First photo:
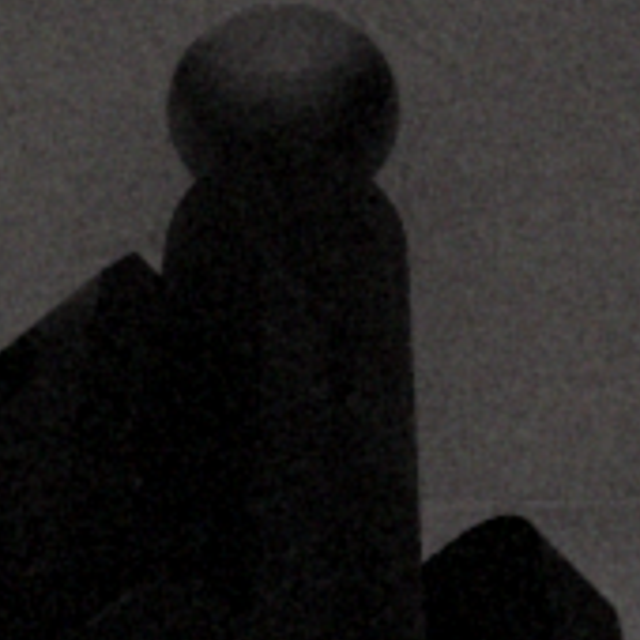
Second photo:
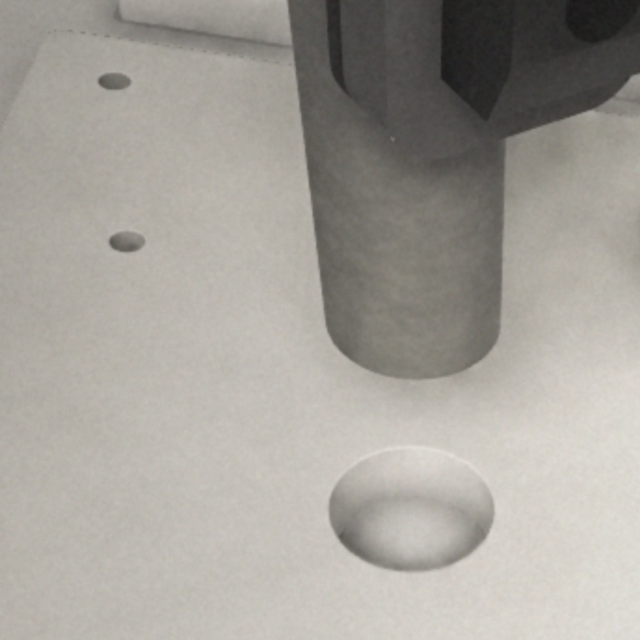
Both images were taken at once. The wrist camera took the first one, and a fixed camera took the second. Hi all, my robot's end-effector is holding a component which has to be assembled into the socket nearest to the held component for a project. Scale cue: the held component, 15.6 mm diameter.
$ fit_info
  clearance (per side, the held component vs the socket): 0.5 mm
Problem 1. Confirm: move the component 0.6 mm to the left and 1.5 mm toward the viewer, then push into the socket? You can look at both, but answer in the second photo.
Yes. It's already straight, so go ahead.
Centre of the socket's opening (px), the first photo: (283, 111)
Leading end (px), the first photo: (286, 253)
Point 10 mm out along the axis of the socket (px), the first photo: (282, 170)
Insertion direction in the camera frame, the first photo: [0.04, -0.34, 0.94]
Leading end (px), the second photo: (414, 321)
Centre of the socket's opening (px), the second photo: (413, 506)
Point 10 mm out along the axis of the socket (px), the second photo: (411, 445)
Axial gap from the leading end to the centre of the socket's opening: 25.6 mm
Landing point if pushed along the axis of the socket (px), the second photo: (418, 495)
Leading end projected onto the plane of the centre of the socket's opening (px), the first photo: (287, 91)

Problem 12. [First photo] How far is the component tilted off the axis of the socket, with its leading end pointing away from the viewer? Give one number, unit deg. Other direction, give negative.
-0.9

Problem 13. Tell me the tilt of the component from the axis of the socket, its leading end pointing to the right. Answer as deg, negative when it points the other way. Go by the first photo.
0.9
